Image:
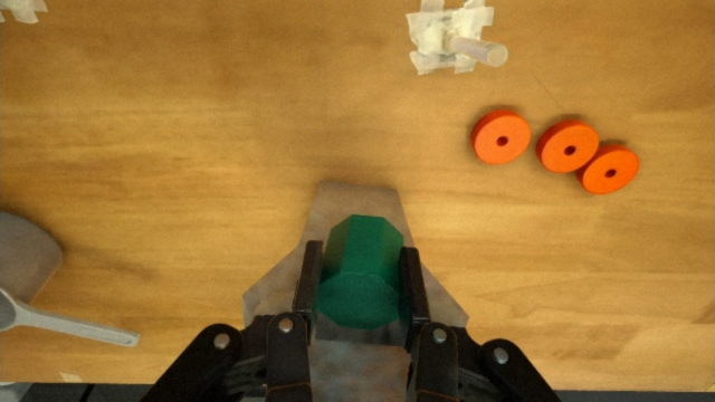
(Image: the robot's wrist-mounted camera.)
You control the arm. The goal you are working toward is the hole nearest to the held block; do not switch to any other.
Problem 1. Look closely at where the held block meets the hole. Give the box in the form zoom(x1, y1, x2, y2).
zoom(240, 220, 420, 400)
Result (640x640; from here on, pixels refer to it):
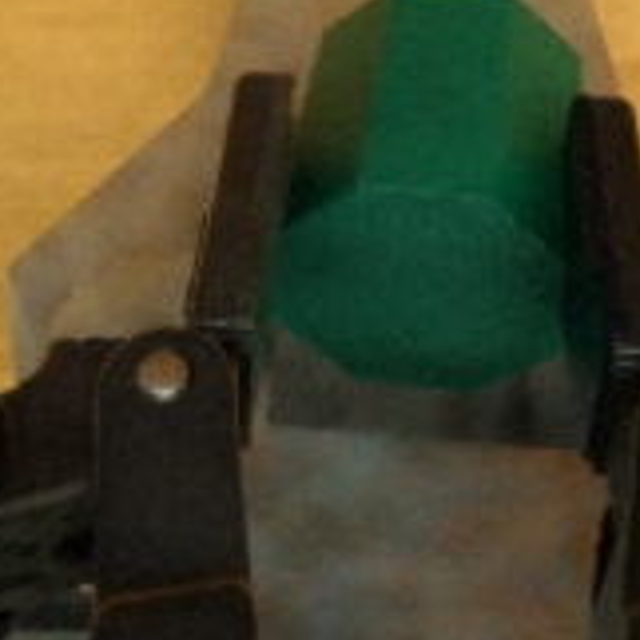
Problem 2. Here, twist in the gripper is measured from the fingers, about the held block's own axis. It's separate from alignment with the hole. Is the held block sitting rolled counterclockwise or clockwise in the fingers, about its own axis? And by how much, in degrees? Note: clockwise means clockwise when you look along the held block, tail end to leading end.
6° clockwise
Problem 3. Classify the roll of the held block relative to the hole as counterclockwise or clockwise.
Clockwise
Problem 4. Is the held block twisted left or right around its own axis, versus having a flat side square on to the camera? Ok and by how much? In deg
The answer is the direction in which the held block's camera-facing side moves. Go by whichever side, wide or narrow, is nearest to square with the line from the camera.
4° left
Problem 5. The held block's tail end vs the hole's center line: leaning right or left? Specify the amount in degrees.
7° left
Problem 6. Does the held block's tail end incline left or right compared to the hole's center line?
Left
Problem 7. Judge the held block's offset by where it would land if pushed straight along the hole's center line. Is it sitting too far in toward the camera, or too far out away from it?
Too far out away from it
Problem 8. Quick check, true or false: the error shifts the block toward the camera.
False
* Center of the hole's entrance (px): [423, 304]
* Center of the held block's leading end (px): [428, 270]
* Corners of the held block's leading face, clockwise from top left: [383, 164], [501, 177], [483, 397], [343, 380]
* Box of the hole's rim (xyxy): [265, 179, 576, 451]
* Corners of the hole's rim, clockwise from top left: [293, 179], [551, 206], [576, 451], [265, 424]
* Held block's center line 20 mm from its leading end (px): [434, 173]
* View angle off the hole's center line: 38°
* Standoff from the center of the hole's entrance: 3.9 mm
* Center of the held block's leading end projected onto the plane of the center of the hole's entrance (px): [424, 287]
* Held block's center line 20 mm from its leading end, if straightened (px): [451, 175]
